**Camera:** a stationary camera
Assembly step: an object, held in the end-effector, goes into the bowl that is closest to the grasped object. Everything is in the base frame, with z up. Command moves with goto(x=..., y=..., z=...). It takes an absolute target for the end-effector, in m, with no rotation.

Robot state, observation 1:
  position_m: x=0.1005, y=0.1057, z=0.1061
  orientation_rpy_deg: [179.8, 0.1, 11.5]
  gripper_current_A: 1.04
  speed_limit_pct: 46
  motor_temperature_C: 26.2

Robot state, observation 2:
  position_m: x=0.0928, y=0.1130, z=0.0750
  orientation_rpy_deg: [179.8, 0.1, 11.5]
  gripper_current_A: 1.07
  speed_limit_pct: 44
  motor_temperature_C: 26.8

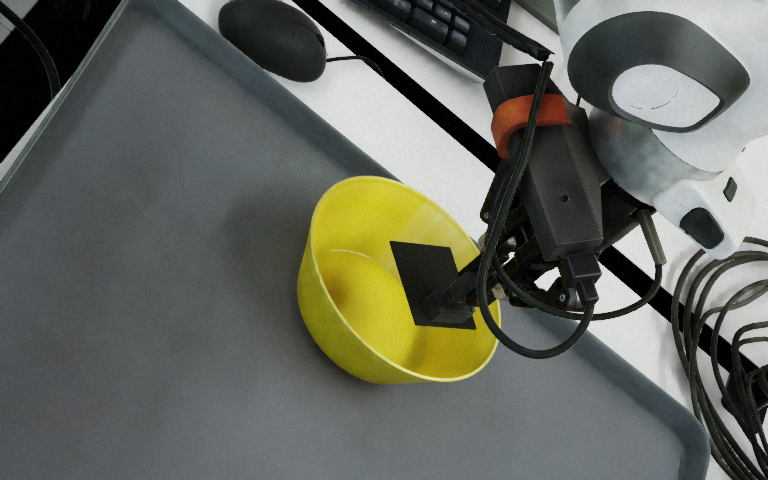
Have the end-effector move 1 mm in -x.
goto(x=0.0918, y=0.1130, z=0.0750)

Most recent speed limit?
44%

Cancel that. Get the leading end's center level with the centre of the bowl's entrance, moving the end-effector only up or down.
goto(x=0.0928, y=0.1130, z=0.0659)

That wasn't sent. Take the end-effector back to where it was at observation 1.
goto(x=0.1005, y=0.1057, z=0.1061)
